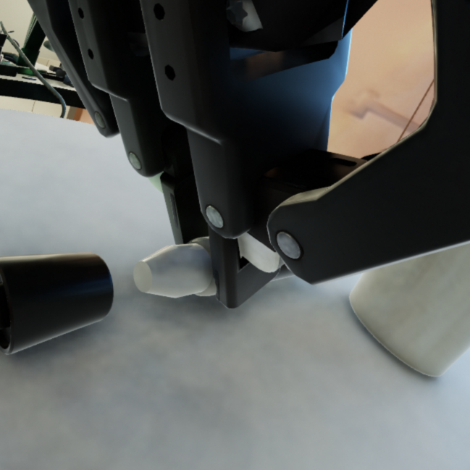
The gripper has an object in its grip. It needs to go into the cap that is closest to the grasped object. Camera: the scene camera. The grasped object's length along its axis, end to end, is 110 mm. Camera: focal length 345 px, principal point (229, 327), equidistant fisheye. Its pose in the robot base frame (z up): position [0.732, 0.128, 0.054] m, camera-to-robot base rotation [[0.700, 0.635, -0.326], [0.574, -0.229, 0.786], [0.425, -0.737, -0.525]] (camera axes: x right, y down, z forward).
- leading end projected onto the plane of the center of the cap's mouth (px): (94, 285)
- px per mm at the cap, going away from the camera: 2.3

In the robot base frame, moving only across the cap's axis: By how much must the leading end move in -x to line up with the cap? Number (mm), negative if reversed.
+0.1
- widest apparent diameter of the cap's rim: 65 px
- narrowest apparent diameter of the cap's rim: 34 px

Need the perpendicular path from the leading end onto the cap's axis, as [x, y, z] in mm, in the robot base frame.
[-0.1, 0.0, -0.4]
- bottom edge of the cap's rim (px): (99, 318)
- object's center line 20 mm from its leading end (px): (197, 267)

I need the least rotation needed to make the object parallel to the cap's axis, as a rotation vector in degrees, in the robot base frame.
[-3, 0, 3]
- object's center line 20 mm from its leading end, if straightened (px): (193, 268)
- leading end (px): (142, 276)
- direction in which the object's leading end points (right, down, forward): [-0.63, 0.23, -0.74]
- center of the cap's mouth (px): (94, 286)

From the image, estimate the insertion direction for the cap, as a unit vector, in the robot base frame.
[0.00, -1.00, 0.00]
